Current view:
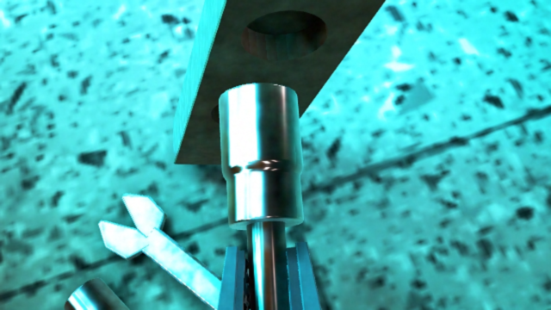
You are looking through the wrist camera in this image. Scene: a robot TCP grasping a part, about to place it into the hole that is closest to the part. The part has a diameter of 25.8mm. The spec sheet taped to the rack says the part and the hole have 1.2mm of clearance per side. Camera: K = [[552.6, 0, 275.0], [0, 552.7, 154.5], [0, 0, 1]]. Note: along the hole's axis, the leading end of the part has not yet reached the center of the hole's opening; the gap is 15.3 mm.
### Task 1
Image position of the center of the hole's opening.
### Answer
[284, 37]
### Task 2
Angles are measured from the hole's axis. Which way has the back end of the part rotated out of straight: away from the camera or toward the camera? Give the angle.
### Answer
Away from the camera, 6°
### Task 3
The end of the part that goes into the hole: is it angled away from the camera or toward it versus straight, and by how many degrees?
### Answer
Toward the camera, 6°
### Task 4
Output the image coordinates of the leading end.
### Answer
[257, 97]
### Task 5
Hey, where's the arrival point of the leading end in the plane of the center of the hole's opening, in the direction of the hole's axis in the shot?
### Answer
[254, 57]
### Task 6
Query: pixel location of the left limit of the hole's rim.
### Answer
[240, 41]
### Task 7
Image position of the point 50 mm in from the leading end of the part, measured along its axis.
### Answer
[268, 250]
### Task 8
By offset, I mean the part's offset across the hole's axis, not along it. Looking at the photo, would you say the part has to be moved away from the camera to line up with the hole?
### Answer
No
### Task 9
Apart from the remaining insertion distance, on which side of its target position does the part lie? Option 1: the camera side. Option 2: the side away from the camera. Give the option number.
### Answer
2
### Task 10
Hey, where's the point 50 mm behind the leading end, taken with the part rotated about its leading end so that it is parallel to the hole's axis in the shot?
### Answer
[270, 247]
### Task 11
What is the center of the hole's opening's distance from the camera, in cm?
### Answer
18.2 cm
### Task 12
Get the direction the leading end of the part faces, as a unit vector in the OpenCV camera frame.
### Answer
[-0.07, -0.96, 0.27]
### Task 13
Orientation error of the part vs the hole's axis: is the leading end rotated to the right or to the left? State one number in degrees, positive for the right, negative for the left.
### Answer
+1
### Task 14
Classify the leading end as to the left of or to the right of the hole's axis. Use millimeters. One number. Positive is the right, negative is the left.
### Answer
-10.6
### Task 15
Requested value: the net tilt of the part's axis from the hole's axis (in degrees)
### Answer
6°
